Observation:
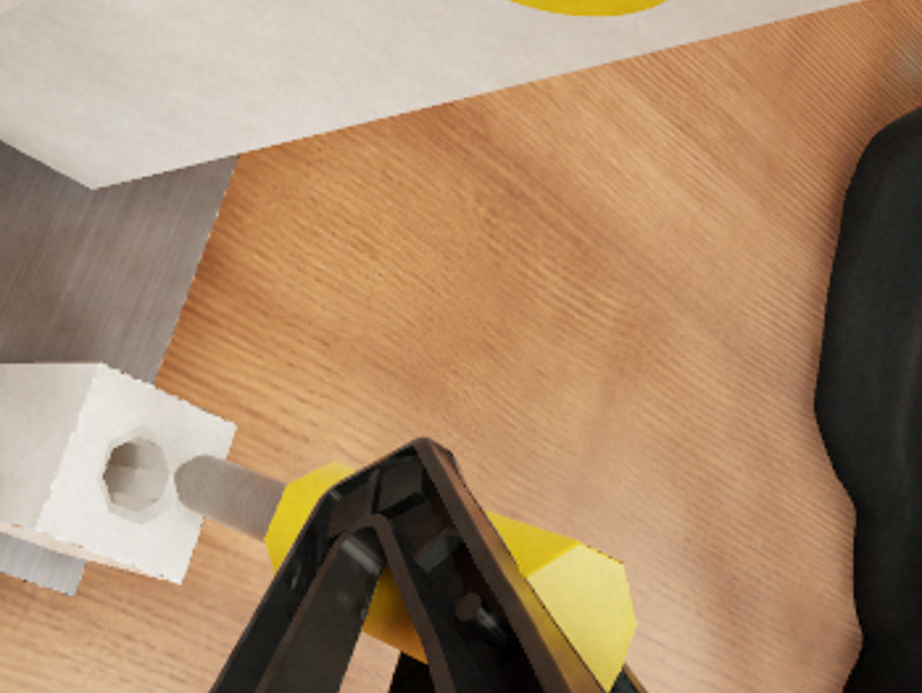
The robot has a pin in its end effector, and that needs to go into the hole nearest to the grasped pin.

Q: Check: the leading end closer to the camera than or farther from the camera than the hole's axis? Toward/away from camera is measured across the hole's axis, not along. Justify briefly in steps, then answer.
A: Leading end at (186, 476), hole at (142, 475)
Gap along the axis ≈ 1.7 mm
Pushed straight in, it lands at (180, 475)
Its miss has a component of 37.9 px farther from the camera
Scale that way ≈ 6.3 px/mm
Offset = 37.9 / 6.3 = 6.0 mm
So: farther

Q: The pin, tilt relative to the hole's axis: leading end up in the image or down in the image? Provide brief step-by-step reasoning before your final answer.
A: Leading end at (186, 476)
50 mm back along its center line: (394, 561)
If it were straight, that would be at (411, 505)
The difference has a component of 57.8 px down in the image
At about 9.25 px/mm, that's 57.8 / 9.25 = 6.2 mm
Its back end leans asin(6.2 / 50) = 7° that way, so its leading end points up in the image
So: up

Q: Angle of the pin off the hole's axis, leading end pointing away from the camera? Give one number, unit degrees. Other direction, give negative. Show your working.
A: If it were straight, the pin would be seen about 30° from end-on
It's seen about 29° from end-on
Its back end leans 30 - 29 = 1° closer to the camera, so its leading end points farther from the camera
So: +1
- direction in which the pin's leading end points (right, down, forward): [-0.57, -0.06, 0.82]
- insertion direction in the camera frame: [-0.61, 0.05, 0.79]
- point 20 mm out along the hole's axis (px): (216, 484)
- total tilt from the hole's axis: 7°
